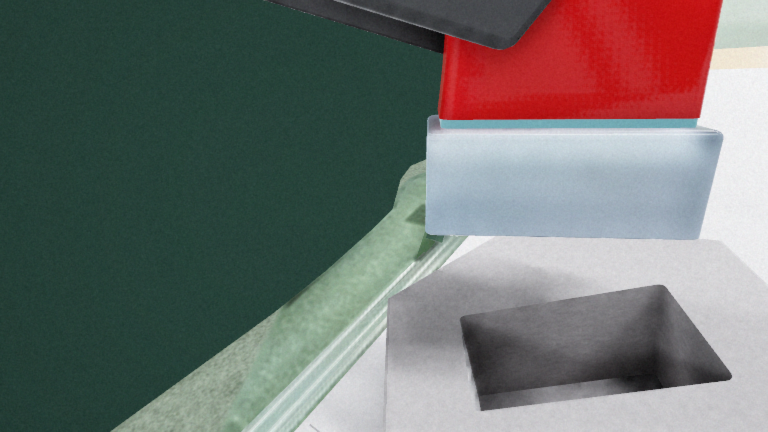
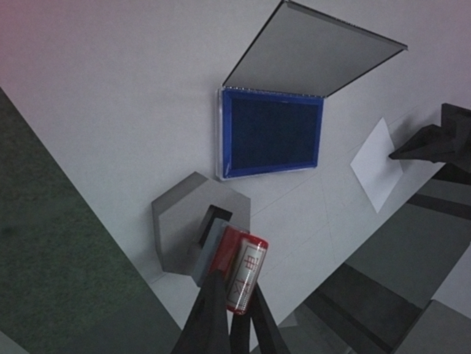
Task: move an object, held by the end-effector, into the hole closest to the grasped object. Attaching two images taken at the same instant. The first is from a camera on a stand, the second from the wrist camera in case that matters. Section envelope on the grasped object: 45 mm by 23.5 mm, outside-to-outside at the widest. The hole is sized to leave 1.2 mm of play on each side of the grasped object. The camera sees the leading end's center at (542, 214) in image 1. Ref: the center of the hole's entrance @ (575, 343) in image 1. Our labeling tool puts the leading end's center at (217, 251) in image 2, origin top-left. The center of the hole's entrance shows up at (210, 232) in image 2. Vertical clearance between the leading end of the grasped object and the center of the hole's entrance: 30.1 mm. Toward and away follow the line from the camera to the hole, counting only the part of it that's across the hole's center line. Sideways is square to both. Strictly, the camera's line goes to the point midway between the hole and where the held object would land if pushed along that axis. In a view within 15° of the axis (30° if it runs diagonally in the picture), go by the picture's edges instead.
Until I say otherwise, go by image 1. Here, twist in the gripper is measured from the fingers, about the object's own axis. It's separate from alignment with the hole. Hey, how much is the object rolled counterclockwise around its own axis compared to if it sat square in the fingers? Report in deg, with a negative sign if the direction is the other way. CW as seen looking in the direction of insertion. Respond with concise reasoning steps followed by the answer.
Across its leading end, its midline runs from (425, 212) to (665, 216)
Square in the fingers, that would run from (425, 212) to (665, 216)
So it's rolled about 0°
=> 0
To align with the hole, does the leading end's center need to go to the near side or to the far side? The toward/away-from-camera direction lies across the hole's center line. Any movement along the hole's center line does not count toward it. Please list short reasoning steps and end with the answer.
Image 1: leading end at (542, 214), hole at (575, 343)
Image 2: leading end at (217, 251), hole at (210, 232)
Let g be the gap along the axis, d the offset away from image 1's camera, and s the offset to the right in image 1
s ≈ -4.5 mm
In image 1 it looks 23.6 mm out along the axis: 0.64 g + 0.76 d + 0.03 s = 23.6
In image 2 it looks 13.7 mm out along the axis: 0.58 g - 0.8 d - 0.16 s = 13.7
Solving: g = 30.3 mm, d = 5.7 mm
=> Near side
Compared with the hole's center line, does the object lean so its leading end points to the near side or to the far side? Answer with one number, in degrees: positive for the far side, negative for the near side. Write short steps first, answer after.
If it were straight, the object would be seen about 55° from end-on
It's seen about 71° from end-on
Its rear end leans 71 - 55 = 16° to the far side, so its leading end points to the near side
=> -16
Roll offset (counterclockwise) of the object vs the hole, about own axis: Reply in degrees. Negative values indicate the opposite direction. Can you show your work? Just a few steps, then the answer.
Across its leading end, its midline runs from (425, 212) to (665, 216)
Matched to the hole, that would run from (425, 214) to (664, 215)
So it's rolled about 2° clockwise
=> -2
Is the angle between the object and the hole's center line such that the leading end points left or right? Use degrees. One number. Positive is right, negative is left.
-10
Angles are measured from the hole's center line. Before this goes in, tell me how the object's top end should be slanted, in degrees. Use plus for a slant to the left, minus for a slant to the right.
+10°
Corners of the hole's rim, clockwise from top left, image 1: (458, 316), (663, 283), (735, 379), (473, 412)
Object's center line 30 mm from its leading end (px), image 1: (561, 48)
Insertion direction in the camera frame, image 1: [0.26, 0.82, 0.51]
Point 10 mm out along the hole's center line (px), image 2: (215, 237)
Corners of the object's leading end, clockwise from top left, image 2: (215, 217), (241, 228), (219, 286), (190, 277)
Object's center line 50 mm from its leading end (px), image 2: (247, 273)
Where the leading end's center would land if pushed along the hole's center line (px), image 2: (202, 233)
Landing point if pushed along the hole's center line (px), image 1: (552, 322)
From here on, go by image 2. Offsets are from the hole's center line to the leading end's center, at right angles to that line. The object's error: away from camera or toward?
Toward the camera.
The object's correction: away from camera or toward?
Away from the camera.
